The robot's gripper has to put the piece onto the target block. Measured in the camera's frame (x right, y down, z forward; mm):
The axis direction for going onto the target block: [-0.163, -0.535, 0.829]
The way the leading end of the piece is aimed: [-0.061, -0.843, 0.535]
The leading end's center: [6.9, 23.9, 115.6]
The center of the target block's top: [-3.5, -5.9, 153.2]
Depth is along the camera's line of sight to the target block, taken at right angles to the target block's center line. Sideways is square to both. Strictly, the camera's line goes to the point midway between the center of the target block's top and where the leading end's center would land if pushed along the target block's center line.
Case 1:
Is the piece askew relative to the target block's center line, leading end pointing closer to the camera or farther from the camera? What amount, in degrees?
Closer, 23°
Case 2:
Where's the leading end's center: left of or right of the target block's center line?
Right
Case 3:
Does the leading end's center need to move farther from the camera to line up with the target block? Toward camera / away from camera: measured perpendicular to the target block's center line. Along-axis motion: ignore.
No
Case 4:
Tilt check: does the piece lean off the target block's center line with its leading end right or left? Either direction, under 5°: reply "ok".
Right
